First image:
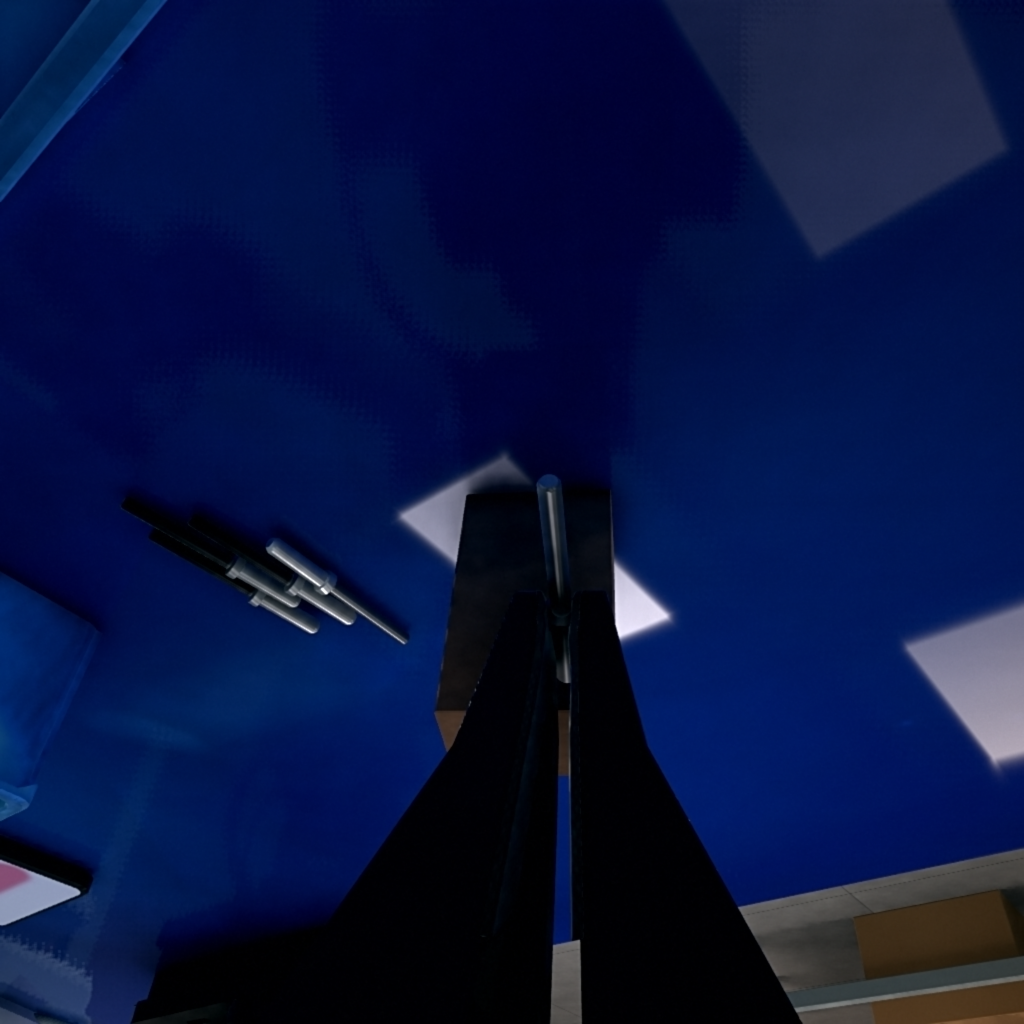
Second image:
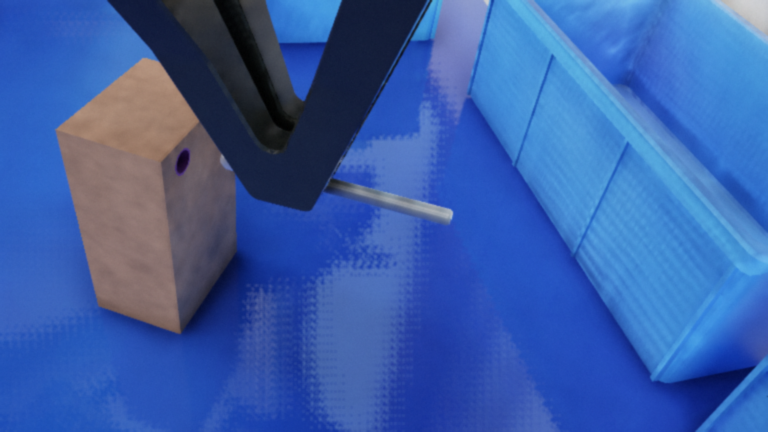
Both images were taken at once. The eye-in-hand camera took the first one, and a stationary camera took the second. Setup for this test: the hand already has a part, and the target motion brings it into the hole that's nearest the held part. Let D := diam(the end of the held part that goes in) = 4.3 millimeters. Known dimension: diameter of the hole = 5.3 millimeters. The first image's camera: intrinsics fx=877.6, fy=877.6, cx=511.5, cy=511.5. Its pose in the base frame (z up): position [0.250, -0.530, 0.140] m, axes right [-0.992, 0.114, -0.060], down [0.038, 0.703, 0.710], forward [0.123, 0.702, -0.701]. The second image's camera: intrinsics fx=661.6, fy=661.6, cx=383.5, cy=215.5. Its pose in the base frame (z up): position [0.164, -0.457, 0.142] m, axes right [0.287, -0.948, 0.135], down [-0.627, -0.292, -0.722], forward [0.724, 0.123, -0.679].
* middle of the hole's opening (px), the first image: [570, 683]
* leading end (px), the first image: [568, 676]
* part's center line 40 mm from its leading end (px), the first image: [552, 521]
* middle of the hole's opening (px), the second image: [182, 161]
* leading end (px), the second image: [222, 157]
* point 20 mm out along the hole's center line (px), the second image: [271, 189]
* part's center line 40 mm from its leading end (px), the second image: [411, 207]
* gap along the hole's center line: 9.5 mm
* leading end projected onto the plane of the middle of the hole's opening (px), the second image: [180, 144]
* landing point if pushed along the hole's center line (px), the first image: [572, 707]

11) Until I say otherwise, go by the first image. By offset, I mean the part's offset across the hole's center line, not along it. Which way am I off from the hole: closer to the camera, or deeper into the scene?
Closer to the camera.

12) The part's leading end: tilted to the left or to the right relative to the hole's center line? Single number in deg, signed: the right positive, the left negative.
-1

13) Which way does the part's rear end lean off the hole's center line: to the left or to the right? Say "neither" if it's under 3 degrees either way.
neither

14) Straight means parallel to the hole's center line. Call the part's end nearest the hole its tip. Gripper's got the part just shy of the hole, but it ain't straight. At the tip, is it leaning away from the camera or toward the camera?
Away
